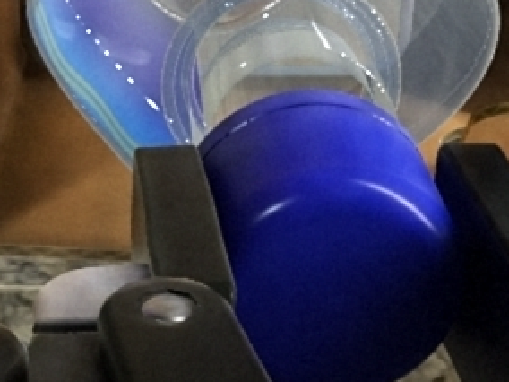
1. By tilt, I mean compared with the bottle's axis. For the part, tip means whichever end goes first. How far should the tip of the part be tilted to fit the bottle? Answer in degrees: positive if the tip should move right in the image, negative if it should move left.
+2.1°

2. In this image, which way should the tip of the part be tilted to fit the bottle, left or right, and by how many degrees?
Right, 2.1 degrees

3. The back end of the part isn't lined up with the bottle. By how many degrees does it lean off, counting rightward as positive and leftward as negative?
+2.1°

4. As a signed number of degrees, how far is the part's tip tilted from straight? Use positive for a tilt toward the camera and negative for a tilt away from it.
+6.2°

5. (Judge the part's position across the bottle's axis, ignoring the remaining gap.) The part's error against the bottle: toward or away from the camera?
Away

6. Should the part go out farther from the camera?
No

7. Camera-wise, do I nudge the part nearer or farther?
nearer
